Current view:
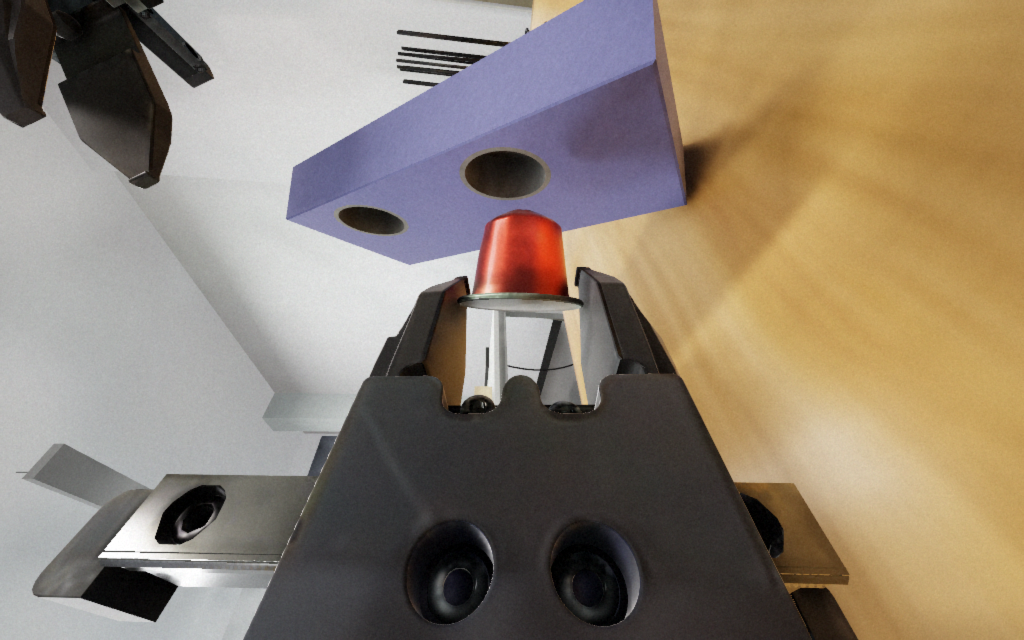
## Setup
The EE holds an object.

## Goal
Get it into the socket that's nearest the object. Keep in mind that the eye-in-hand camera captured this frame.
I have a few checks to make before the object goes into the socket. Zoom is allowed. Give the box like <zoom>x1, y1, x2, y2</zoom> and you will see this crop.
<zoom>350, 60, 690, 400</zoom>
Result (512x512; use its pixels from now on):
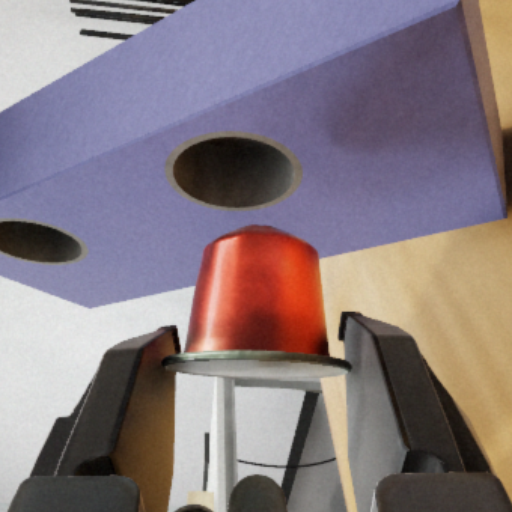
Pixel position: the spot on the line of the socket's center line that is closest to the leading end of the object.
x=231, y=257
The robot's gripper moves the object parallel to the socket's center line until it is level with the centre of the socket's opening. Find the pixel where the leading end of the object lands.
x=261, y=146
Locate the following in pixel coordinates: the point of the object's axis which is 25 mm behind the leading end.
x=256, y=359
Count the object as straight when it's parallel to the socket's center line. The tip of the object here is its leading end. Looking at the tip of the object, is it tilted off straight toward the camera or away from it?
Toward
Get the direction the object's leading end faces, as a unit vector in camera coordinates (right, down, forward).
[0.03, -1.00, 0.06]
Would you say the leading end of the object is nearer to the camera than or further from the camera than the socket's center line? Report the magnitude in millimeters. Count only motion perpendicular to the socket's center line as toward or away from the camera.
Nearer, 11 mm
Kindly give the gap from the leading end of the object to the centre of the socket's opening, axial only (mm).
20 mm
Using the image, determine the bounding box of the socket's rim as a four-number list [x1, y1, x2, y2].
[173, 137, 294, 207]
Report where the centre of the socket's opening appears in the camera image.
x=233, y=176
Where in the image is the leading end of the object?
x=259, y=235
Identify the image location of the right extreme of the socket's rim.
x=294, y=177
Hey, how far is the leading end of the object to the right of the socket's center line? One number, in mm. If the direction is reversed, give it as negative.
6
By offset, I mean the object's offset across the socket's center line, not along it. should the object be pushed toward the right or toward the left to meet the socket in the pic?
toward the left
